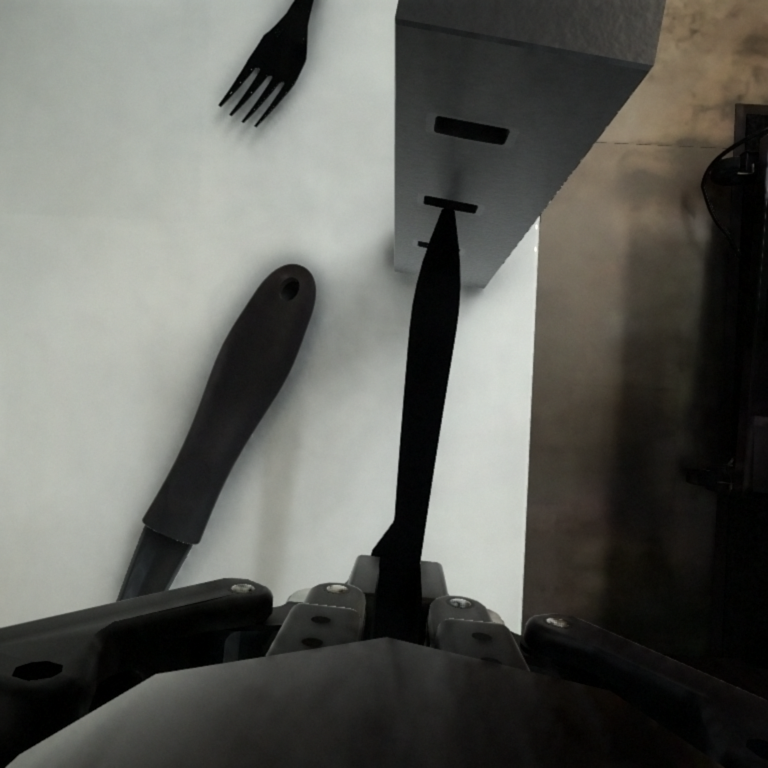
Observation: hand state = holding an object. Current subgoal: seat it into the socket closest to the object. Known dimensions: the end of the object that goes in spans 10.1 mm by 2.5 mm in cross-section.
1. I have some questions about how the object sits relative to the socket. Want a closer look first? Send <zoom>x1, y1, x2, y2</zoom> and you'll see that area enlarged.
<zoom>360, 170, 520, 330</zoom>
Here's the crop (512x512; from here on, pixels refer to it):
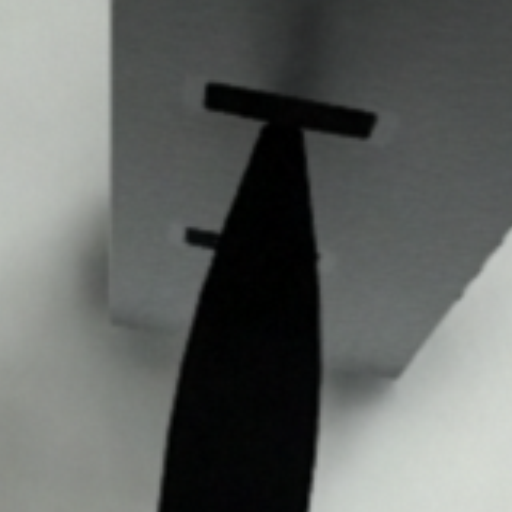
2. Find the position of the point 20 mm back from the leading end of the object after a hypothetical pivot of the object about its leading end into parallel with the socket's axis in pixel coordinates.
[238, 348]
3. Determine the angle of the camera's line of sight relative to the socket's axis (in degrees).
71
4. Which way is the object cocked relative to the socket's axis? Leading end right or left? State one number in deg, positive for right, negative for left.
-4
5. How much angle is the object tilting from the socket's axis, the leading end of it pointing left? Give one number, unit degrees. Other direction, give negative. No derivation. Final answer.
4
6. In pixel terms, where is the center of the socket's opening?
[289, 111]
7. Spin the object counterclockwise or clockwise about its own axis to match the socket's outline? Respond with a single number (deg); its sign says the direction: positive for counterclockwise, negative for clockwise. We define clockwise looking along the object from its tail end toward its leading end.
0
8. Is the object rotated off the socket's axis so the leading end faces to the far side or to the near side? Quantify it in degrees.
1° to the far side
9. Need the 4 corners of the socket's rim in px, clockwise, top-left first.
[206, 80], [380, 113], [368, 142], [201, 110]
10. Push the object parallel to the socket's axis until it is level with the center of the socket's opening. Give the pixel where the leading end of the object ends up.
[284, 113]
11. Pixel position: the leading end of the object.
[281, 128]
